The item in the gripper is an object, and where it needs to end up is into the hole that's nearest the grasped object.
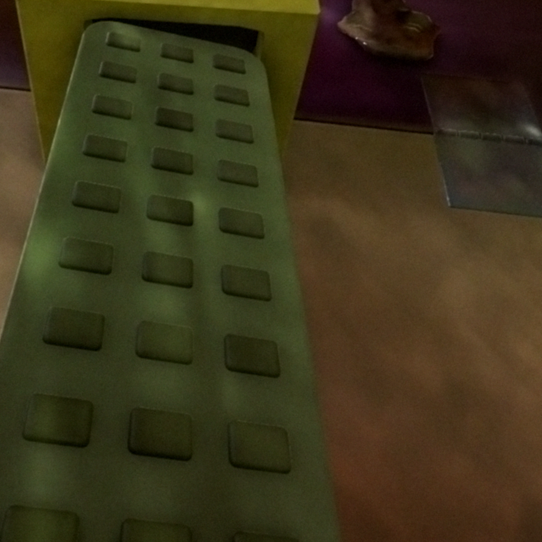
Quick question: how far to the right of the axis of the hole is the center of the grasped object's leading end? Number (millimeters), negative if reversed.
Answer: -0.4
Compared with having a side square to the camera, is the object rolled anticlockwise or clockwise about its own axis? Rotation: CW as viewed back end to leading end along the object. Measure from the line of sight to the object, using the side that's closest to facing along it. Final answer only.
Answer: Clockwise
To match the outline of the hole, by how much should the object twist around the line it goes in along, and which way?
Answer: Anticlockwise, 10°.
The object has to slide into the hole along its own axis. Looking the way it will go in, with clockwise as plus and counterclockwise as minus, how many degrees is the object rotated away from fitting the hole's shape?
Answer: +10°
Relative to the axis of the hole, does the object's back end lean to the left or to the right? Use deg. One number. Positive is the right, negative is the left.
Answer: 1
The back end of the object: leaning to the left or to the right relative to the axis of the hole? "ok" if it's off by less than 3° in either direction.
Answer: ok
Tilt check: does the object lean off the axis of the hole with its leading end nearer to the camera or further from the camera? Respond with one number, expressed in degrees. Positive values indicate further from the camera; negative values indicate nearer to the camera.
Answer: 7
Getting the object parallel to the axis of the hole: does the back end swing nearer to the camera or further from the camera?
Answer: Further
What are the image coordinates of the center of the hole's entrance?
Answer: (172, 53)
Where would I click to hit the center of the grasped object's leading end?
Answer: (170, 61)
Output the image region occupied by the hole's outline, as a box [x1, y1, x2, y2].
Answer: [82, 15, 266, 88]
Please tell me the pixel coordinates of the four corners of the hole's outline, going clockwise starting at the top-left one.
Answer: (82, 15), (266, 27), (255, 88), (87, 76)
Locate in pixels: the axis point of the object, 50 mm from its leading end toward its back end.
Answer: (162, 196)
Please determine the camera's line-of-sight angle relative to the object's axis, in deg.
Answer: 32°
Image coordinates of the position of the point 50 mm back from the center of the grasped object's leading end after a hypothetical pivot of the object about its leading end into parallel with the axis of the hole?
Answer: (155, 217)
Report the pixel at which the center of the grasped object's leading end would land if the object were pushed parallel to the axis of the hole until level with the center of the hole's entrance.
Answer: (171, 54)
